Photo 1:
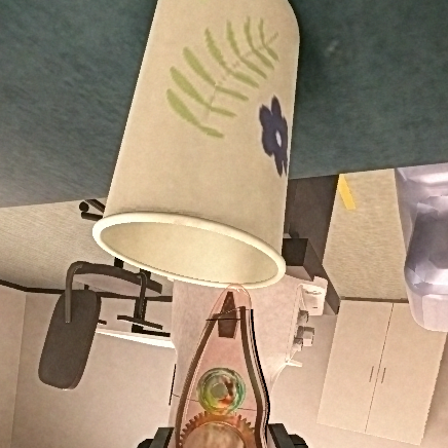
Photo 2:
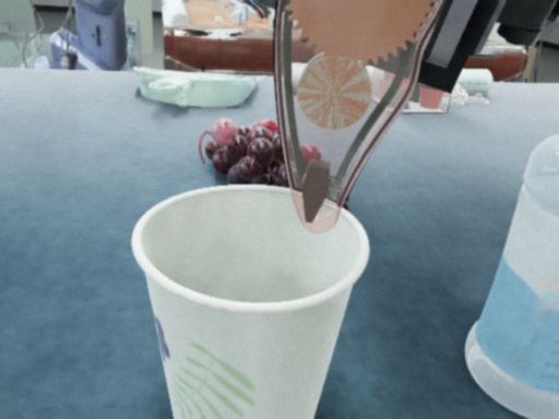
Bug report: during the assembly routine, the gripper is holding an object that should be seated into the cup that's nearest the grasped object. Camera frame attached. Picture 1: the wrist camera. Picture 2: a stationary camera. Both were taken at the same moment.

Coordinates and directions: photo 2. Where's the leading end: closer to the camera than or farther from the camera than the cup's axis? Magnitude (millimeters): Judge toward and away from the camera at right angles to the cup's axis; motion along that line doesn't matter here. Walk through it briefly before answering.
Photo 2: leading end at (315, 225), cup at (256, 232)
Photo 1: leading end at (237, 285), cup at (194, 261)
Let g be the gap along the axis, d the offset away from photo 2's camera, and s the offset to the right in photo 2
s ≈ 18.1 mm
In photo 2 it looks 3.1 mm out along the axis: 0.87 g + 0.49 d - 0.03 s = 3.1
In photo 1 it looks 5.4 mm out along the axis: 0.97 g - 0.24 d - 0.09 s = 5.4
Solving: g = 6.3 mm, d = -3.8 mm
Final answer: closer, 3.8 mm
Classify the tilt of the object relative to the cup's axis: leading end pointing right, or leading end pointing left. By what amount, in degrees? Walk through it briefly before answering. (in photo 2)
Leading end at (315, 225)
50 mm back along its center line: (354, 63)
If it were straight, that would be at (335, 59)
The difference has a component of 18.6 px right
At about 3.82 px/mm, that's 18.6 / 3.82 = 4.9 mm
Its back end leans asin(4.9 / 50) = 6° that way, so its leading end points left
Final answer: left, 6°
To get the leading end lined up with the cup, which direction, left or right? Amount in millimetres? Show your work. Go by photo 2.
Leading end at (315, 225), cup at (256, 232)
Gap along the axis ≈ 6.3 mm
Pushed straight in, it lands at (313, 243)
Its miss has a component of 56.9 px right
Scale that way ≈ 3.15 px/mm
Offset = 56.9 / 3.15 = 18.1 mm
Final answer: left, 18.1 mm
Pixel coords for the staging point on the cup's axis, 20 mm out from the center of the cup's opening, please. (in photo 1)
(186, 312)
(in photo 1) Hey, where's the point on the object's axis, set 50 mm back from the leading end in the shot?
(228, 410)
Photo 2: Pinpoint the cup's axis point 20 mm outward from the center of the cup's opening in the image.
(260, 174)
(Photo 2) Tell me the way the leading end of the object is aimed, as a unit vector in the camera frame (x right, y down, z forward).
[-0.17, 0.86, 0.48]
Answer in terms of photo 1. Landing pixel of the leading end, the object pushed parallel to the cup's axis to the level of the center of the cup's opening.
(240, 269)
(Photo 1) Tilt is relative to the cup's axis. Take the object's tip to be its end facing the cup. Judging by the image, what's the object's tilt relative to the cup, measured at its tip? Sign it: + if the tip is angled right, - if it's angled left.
-6°
